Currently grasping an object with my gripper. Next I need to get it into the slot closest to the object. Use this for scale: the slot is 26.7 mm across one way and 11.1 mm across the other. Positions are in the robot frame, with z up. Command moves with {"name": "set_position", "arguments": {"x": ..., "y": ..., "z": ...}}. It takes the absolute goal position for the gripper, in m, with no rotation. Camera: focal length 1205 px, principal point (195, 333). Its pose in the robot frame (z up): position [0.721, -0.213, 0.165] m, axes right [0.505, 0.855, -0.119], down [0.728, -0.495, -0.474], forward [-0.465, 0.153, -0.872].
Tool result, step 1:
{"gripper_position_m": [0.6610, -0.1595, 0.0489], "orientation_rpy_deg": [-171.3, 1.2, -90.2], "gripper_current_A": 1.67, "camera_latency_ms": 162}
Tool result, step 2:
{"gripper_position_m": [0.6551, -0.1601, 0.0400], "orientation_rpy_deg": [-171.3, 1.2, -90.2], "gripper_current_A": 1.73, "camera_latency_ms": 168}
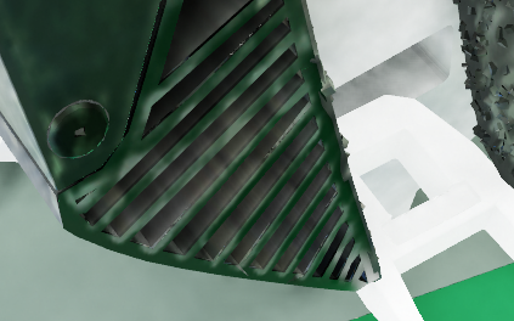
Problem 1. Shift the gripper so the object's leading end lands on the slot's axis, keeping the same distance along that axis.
{"name": "set_position", "arguments": {"x": 0.6551, "y": -0.1556, "z": 0.0399}}
